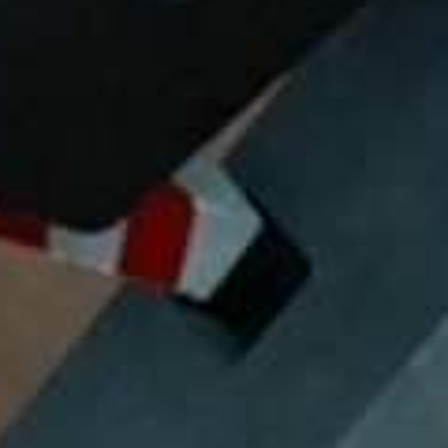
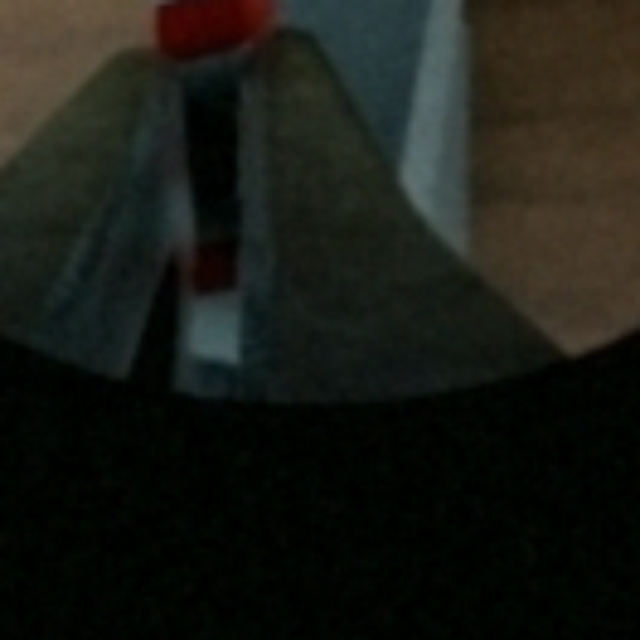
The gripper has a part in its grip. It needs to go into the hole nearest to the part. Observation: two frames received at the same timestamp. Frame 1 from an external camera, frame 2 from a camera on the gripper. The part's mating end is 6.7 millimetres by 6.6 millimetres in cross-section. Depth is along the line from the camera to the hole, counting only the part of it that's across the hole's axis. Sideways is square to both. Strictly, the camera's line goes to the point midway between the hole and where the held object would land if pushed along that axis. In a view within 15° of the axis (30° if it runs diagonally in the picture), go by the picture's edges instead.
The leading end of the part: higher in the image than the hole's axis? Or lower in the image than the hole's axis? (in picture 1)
Higher
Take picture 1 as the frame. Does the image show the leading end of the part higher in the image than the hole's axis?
Yes
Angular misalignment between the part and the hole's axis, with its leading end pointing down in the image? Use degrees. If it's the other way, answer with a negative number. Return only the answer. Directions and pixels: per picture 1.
-6.6
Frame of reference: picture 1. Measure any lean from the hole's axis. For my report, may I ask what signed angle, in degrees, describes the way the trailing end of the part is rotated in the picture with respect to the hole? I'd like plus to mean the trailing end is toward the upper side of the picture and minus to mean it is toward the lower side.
-6.6°
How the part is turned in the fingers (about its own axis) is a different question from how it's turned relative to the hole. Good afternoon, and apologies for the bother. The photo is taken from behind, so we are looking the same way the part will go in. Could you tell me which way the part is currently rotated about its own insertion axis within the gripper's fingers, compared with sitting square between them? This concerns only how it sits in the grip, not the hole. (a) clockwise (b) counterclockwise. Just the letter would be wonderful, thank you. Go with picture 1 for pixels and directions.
a
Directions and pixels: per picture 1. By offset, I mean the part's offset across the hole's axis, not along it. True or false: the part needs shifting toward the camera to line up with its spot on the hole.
False
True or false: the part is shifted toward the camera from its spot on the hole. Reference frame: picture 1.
True
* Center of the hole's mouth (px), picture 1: (238, 280)
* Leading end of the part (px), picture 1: (213, 232)
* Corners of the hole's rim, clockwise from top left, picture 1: (247, 187), (317, 268), (229, 375), (163, 292)
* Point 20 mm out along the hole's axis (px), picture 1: (26, 175)
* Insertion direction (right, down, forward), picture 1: [0.56, 0.23, 0.80]
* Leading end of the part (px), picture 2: (238, 332)
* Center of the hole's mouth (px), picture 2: (264, 353)
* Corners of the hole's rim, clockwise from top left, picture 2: (221, 298), (330, 314), (310, 411), (195, 393)
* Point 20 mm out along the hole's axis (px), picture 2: (255, 192)
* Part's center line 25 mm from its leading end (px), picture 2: (220, 82)
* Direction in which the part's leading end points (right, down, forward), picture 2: [0.03, 0.83, 0.55]
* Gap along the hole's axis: 6 mm
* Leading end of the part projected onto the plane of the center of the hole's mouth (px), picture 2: (242, 377)
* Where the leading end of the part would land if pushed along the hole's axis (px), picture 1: (272, 263)
